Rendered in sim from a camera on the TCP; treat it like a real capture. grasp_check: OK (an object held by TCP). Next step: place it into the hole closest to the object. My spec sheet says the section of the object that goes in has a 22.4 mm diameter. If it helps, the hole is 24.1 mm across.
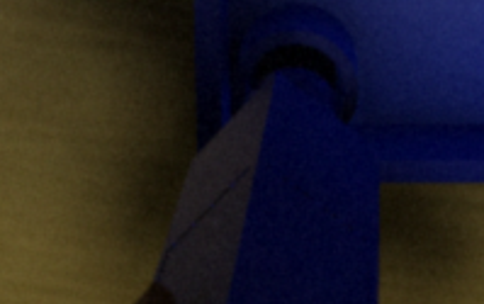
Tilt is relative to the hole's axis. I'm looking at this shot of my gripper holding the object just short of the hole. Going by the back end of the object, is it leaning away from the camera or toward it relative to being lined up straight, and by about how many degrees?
Away from the camera, 7°

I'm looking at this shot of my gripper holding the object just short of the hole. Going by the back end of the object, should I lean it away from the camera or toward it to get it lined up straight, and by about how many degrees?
Toward the camera, 7°

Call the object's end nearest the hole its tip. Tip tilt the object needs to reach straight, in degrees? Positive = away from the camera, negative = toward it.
+7°

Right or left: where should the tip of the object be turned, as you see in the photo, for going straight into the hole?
left

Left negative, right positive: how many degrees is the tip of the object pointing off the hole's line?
2°

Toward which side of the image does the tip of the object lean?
Right
